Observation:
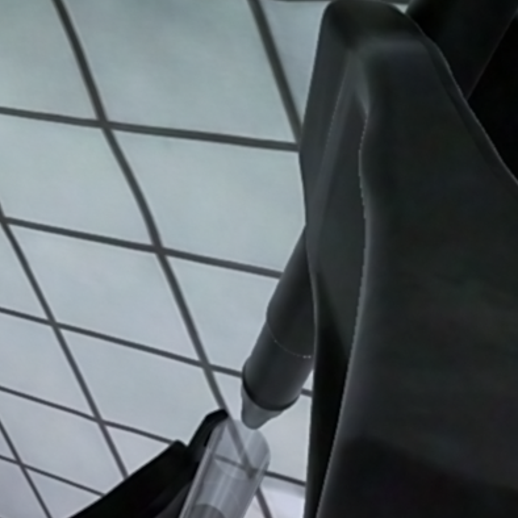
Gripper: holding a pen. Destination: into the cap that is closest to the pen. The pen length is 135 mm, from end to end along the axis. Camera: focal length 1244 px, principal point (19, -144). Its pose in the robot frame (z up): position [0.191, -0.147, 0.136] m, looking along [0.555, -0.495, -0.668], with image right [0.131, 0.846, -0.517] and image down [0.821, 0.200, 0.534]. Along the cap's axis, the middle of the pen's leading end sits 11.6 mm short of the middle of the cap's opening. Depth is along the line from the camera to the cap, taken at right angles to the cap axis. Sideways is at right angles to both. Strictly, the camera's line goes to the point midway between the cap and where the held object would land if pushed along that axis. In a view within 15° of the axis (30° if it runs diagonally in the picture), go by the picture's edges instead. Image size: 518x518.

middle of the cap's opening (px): (239, 450)
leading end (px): (252, 418)
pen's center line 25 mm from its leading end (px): (283, 355)
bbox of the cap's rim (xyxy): [211, 421, 268, 479]
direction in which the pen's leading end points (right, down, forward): [-0.04, 0.68, 0.73]
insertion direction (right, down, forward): [-0.07, 0.75, 0.66]
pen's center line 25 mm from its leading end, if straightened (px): (286, 337)
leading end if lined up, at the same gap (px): (253, 417)
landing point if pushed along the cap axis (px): (238, 450)

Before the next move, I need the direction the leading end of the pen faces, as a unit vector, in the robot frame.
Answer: [0.96, -0.26, -0.11]

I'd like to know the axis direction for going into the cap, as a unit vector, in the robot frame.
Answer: [0.97, -0.24, -0.01]

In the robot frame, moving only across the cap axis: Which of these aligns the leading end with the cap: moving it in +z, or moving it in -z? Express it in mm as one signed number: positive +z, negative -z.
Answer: -0.2

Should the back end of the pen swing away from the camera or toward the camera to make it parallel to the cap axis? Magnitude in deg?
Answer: away, 6°

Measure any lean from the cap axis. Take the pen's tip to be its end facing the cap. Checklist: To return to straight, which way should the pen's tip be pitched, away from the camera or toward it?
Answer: The tip should be pitched 6° toward the camera.

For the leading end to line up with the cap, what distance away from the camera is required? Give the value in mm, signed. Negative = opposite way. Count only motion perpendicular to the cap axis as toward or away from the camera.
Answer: +0.2
